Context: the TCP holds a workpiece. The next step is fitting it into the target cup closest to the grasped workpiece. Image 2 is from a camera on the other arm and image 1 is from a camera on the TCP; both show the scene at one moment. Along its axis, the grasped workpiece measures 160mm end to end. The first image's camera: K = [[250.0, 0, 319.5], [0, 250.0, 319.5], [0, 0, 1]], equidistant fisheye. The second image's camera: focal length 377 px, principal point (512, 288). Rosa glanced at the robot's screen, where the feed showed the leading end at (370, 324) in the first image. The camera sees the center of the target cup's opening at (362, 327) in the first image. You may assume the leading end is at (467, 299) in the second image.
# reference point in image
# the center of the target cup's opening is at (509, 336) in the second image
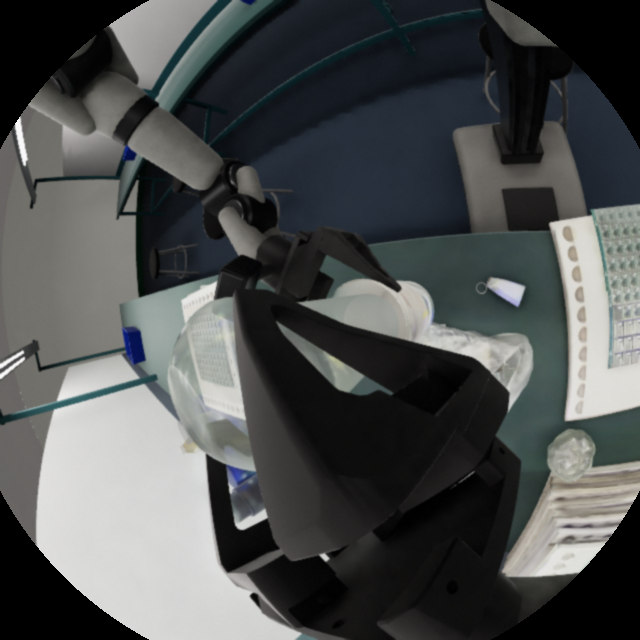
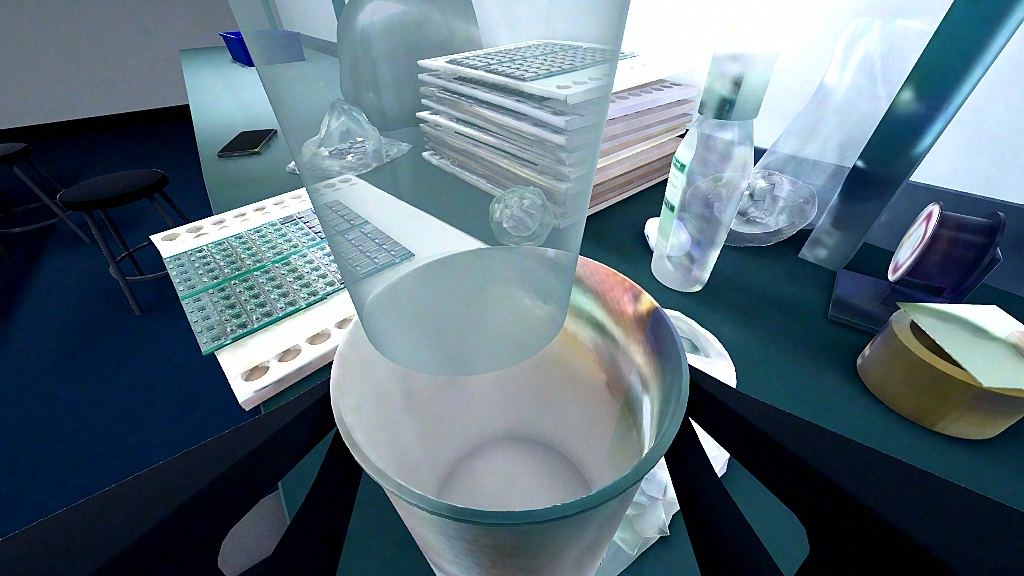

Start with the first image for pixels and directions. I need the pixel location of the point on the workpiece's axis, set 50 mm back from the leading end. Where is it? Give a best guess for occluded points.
(338, 340)

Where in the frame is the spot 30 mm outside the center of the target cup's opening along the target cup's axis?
(344, 335)

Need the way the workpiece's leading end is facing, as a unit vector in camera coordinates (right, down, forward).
[0.59, -0.21, 0.78]

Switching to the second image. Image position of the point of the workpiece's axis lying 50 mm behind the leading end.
(448, 82)

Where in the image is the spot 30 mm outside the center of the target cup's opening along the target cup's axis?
(505, 235)

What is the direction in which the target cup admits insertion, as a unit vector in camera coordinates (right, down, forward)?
[0.03, 0.78, 0.62]

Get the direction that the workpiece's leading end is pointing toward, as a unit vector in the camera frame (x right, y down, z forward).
[0.00, 0.81, 0.59]

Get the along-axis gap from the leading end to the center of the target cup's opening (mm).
7 mm

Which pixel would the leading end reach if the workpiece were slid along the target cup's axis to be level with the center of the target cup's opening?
(469, 319)

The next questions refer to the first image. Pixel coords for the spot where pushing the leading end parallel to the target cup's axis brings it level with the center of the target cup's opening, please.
(373, 322)

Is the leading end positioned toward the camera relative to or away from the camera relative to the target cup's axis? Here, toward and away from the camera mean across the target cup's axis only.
Toward

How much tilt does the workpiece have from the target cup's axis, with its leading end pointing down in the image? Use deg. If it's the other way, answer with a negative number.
-3

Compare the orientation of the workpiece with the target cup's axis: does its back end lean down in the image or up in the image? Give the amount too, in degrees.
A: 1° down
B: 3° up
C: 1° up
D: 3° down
D

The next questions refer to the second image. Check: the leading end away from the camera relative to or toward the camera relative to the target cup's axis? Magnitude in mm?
Away, 8 mm

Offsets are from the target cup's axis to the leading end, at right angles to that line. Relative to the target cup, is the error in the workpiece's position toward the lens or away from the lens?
Away from the lens
